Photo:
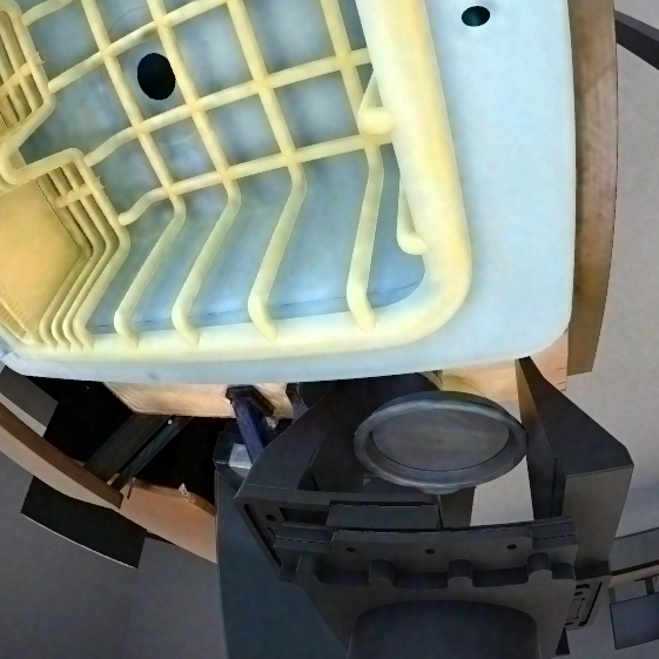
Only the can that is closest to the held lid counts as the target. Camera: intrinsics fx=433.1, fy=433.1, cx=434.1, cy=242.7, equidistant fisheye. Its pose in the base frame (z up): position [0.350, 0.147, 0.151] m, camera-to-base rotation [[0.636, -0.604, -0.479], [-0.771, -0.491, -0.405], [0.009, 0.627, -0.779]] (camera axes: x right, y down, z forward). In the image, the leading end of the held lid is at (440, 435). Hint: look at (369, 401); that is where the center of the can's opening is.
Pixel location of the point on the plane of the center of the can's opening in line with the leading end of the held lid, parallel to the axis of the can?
(439, 392)

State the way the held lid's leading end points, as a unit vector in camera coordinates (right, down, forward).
[0.00, -0.52, 0.85]

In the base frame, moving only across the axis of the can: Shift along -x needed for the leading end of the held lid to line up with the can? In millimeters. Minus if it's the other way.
25.8

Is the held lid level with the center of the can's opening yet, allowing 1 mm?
No

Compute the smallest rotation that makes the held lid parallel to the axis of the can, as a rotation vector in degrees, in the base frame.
[5, -5, 0]

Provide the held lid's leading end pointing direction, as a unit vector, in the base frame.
[-0.09, -0.09, -0.99]

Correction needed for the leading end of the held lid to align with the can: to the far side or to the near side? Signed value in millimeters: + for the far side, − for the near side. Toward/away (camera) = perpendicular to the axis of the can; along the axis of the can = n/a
10.5

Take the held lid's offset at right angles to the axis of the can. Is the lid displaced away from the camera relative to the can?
No

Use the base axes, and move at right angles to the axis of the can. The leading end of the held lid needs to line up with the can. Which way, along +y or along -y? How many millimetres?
+y, 18.3 mm

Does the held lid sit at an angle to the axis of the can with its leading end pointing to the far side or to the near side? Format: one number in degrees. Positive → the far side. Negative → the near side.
7

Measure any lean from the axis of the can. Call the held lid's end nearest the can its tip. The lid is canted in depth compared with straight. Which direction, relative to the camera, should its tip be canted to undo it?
Toward the camera
